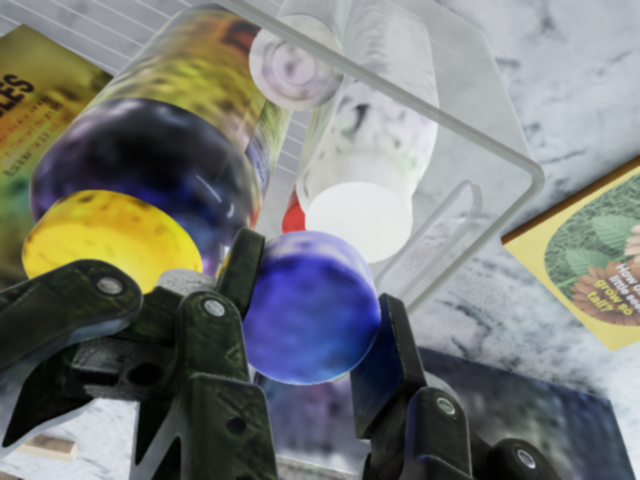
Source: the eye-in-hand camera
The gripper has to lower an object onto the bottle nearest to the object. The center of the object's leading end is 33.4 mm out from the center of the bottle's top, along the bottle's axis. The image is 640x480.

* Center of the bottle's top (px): (358, 226)
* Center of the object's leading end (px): (305, 292)
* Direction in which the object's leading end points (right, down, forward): [-0.02, -0.41, 0.91]
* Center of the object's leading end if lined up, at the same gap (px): (350, 300)
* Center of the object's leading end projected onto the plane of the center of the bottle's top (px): (318, 219)
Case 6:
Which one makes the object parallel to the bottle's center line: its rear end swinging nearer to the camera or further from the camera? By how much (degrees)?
18 deg further
